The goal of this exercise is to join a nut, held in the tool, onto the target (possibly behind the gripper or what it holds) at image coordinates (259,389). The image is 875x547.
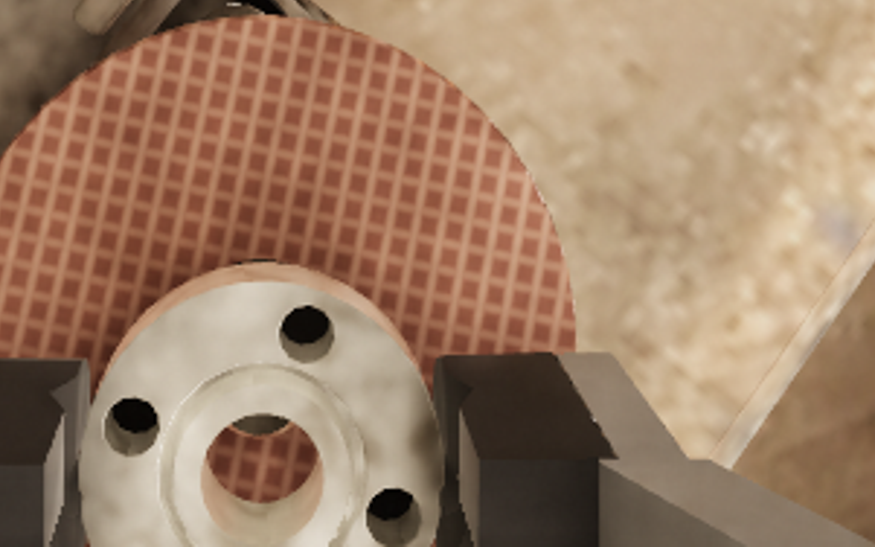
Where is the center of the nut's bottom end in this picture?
(262, 441)

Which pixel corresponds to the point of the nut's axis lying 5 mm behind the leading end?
(262, 472)

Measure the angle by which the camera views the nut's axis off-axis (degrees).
25

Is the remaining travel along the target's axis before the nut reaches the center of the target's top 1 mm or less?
yes

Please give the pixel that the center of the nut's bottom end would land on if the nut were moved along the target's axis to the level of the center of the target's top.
(262, 437)

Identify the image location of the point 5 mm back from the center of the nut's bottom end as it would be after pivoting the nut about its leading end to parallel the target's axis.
(262, 471)

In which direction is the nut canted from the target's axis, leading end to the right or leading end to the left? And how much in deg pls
0 degrees

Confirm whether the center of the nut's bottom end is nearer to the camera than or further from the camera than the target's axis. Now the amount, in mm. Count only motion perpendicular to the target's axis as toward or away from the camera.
4.0 mm further

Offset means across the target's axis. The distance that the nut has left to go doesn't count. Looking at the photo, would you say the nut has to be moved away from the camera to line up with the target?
No
